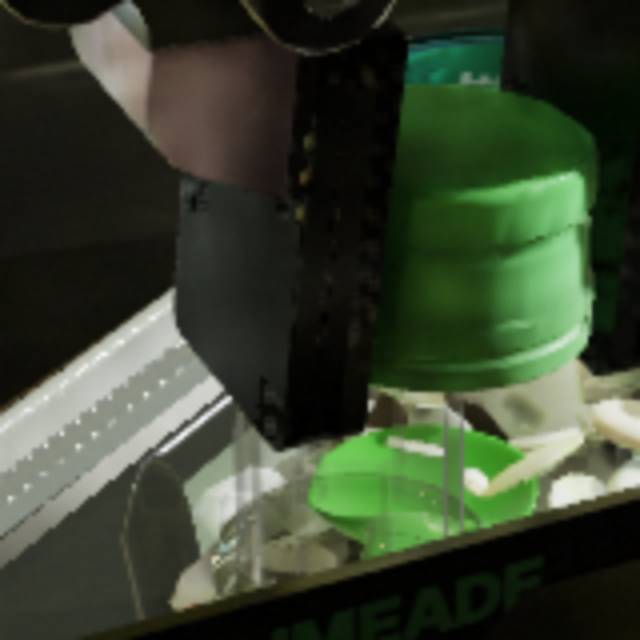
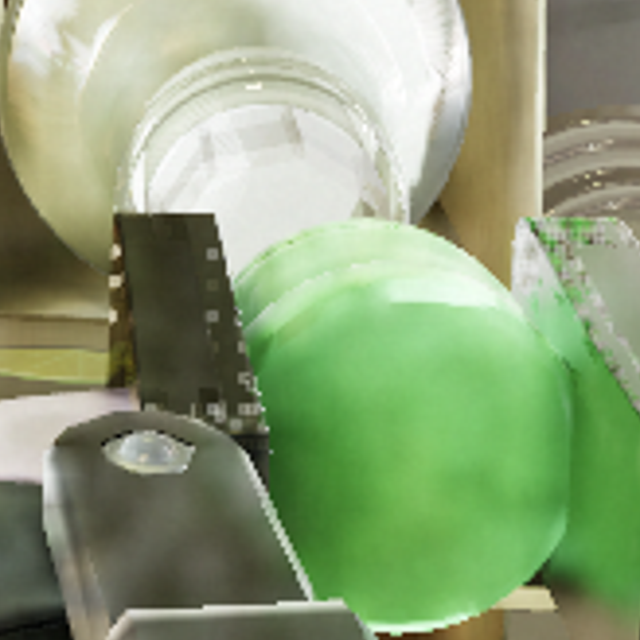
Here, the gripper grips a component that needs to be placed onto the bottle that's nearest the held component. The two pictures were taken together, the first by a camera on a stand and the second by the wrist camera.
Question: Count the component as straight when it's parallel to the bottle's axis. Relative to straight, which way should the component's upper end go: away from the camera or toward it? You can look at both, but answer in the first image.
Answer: Its upper end should go toward the camera.

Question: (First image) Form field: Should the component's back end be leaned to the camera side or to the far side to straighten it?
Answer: The back end should be leaned 3° to the camera side.

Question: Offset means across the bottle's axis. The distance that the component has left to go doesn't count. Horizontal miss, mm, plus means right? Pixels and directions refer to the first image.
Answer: 8 mm

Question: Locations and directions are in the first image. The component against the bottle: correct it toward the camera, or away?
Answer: away

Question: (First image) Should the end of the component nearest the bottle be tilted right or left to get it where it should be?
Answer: right

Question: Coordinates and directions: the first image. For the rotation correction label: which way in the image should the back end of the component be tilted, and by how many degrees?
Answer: Left, 2°
